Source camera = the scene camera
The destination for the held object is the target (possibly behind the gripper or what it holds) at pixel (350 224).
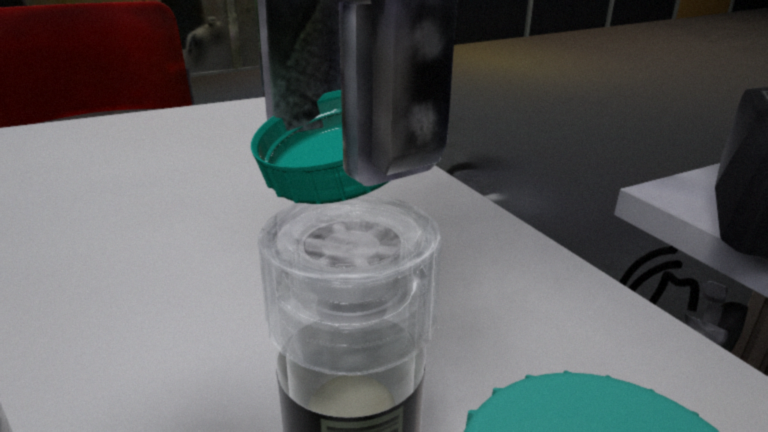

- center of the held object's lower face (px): (342, 163)
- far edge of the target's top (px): (349, 193)
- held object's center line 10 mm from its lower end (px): (332, 129)
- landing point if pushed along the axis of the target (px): (343, 208)
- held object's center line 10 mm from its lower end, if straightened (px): (341, 126)

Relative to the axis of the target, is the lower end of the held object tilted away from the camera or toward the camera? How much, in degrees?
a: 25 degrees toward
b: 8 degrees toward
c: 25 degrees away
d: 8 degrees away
d

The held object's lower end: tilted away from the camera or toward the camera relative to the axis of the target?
away

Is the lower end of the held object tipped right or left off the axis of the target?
right

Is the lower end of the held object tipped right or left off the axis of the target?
right

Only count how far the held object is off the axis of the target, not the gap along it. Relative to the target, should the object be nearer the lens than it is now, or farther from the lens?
Nearer

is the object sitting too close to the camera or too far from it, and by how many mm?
too far from the camera, 9 mm
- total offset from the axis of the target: 9 mm
